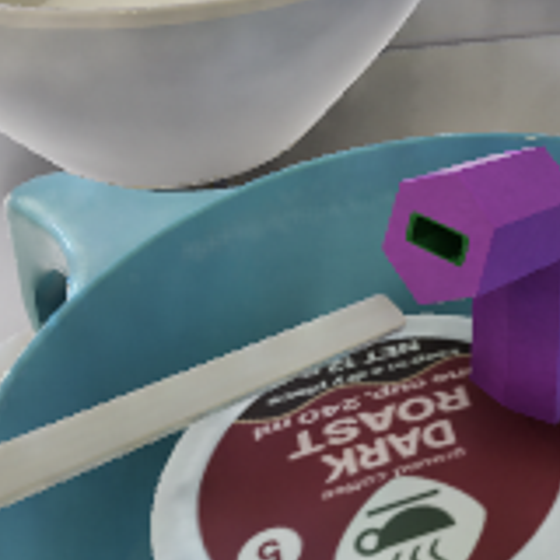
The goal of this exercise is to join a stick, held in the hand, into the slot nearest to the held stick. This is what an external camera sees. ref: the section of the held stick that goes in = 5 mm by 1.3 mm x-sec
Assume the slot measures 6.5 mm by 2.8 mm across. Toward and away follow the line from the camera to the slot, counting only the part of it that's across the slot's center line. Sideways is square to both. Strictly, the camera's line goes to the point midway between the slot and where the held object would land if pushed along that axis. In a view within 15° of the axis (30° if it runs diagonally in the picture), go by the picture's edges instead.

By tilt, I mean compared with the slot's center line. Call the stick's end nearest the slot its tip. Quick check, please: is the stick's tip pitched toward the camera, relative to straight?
Yes
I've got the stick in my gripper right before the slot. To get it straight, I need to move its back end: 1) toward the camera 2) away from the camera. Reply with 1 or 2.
1
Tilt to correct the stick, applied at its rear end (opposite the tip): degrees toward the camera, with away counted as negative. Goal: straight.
4.7°
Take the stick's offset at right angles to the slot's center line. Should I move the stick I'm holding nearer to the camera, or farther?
I should move it nearer.
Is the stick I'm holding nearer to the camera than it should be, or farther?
It's farther than it should be.
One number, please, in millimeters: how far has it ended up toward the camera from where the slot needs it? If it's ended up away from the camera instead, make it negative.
-8 mm
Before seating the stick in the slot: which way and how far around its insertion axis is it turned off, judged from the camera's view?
clockwise 16.3°
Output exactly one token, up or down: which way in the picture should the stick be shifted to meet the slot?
up
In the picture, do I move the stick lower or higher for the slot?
Move it higher in the picture.
